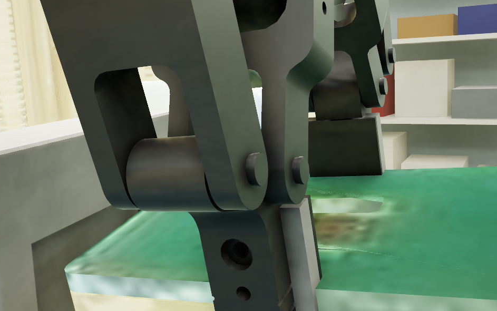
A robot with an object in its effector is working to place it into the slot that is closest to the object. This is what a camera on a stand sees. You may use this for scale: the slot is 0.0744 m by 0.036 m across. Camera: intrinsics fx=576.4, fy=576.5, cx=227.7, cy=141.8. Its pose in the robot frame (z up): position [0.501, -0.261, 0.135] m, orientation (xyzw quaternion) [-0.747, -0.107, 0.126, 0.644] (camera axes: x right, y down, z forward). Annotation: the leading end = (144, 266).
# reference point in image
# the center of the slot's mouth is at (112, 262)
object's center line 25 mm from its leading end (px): (217, 268)
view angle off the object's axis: 57 degrees
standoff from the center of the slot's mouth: 11.5 mm
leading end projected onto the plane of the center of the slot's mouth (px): (111, 263)
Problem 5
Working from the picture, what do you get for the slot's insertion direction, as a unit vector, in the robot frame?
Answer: [-1.00, 0.00, 0.00]
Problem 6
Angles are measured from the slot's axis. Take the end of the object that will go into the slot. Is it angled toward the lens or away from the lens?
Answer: Away from the lens
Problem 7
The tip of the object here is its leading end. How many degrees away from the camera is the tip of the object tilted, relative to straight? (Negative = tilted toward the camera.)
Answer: 6°
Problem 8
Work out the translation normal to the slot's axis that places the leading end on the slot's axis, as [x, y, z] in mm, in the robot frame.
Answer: [0.0, 0.7, 0.3]
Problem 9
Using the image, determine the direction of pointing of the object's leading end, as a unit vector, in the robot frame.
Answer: [-0.99, 0.09, -0.08]
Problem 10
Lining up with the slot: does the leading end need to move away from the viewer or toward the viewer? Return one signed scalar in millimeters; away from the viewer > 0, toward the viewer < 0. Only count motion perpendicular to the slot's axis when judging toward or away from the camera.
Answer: 0.5
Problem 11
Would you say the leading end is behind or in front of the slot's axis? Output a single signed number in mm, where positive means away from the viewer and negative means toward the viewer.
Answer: -0.5
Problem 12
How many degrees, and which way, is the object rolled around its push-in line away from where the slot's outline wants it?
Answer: 8° counterclockwise.
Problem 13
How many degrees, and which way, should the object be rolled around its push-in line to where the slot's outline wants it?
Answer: 8° clockwise.
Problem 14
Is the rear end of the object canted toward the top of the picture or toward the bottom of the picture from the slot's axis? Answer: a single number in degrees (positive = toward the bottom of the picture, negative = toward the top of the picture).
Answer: -2
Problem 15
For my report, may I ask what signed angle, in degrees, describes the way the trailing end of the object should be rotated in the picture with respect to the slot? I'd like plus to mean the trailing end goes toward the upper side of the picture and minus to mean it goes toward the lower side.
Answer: -2°
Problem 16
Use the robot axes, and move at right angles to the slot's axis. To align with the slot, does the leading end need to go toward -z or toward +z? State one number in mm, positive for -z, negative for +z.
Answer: -0.3
